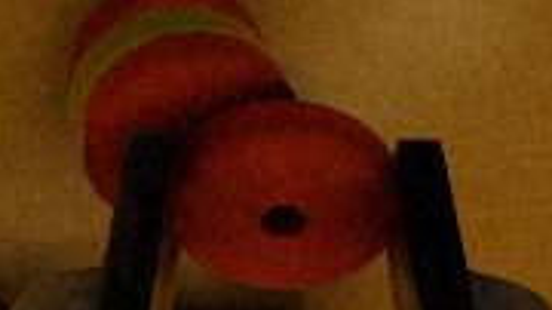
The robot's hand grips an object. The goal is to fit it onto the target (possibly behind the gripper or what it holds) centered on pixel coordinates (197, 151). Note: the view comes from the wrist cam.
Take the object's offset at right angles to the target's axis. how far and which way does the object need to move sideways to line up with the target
12 mm left
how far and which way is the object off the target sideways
12 mm right
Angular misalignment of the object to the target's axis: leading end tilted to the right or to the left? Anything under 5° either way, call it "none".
Right
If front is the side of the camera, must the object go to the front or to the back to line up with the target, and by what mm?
To the front, 6 mm.
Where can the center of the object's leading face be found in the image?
(284, 180)
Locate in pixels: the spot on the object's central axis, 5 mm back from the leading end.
(284, 202)
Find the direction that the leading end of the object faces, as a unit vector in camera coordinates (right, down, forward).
[0.00, -0.69, 0.72]
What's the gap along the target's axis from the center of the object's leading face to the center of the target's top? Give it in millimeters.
8 mm
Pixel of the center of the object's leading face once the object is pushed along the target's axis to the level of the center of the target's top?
(273, 153)
